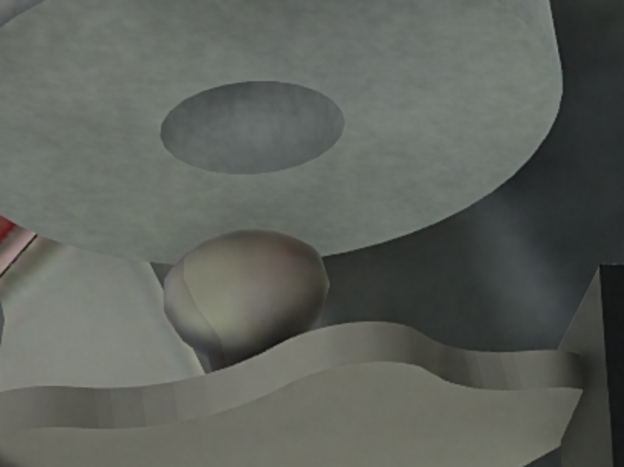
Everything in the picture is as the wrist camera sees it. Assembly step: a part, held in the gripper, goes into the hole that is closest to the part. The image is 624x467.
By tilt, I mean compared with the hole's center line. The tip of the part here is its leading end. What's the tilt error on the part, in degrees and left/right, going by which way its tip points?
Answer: 5° left
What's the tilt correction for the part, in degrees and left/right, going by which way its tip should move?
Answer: 5° right
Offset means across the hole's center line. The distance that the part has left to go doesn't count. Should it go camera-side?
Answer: No.
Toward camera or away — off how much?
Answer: 3.8 mm toward the camera.
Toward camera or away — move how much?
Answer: 3.8 mm away from the camera.
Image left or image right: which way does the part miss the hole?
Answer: Image left
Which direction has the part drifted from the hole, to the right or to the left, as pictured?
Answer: It has drifted to the left.
